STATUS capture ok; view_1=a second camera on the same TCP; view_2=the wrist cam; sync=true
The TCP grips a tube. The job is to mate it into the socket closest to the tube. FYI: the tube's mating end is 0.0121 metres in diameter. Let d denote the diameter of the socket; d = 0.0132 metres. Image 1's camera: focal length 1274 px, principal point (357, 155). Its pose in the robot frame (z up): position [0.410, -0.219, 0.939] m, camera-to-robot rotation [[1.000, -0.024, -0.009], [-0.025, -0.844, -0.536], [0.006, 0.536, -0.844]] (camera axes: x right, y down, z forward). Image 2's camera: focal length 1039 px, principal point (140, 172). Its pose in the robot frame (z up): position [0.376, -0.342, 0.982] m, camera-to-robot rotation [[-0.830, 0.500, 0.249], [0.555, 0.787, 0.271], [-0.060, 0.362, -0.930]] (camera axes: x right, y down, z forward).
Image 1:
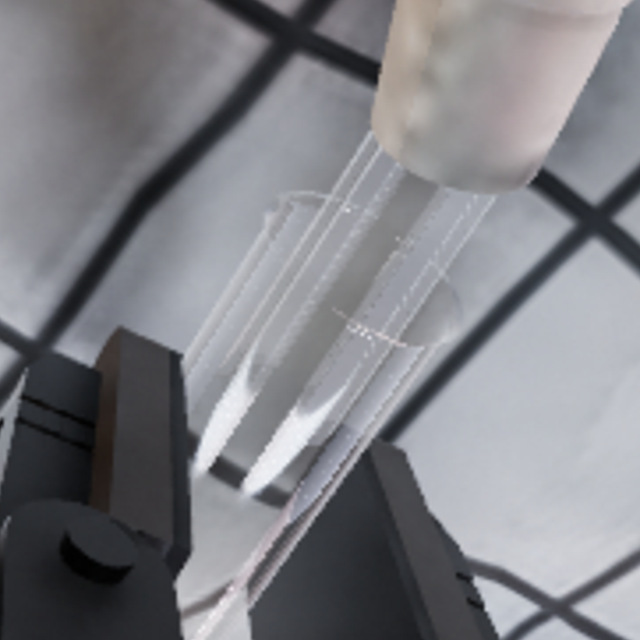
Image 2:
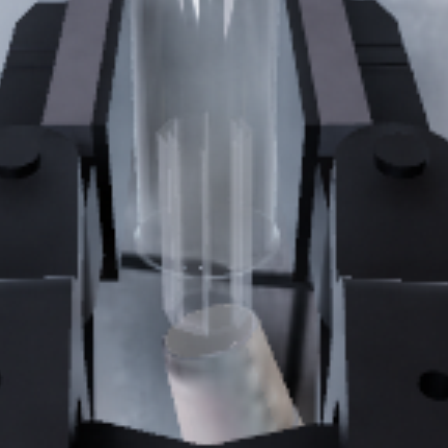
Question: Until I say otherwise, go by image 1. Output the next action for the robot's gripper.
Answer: Tilt the tube's tail end 13° right and 9° away from the camera, pivoting on its leading end. Shift the tube 0.8 mm right and 1.6 mm towards the camera. Then slide it straight in.

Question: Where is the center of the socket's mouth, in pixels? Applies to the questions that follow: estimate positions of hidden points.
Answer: (452, 145)

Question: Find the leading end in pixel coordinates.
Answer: (438, 155)

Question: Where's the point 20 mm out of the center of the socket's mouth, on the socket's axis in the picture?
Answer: (387, 323)

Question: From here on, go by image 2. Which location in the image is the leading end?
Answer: (207, 310)

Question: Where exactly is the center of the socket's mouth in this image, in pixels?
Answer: (208, 330)

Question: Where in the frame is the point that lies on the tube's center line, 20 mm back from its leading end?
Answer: (205, 191)

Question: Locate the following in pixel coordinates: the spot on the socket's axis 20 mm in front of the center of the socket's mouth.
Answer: (170, 210)

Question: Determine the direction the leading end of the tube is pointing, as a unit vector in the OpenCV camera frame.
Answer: [0.04, 0.88, 0.46]

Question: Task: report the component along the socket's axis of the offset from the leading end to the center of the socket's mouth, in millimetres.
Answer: 2.3

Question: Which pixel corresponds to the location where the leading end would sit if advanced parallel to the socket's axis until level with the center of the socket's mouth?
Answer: (211, 323)

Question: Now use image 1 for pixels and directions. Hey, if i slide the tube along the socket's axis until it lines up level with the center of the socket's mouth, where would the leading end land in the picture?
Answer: (446, 134)

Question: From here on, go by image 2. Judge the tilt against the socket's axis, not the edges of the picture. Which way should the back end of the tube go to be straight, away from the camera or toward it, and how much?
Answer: Away from the camera, 8 degrees.

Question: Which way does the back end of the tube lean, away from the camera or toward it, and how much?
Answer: Toward the camera, 8 degrees.
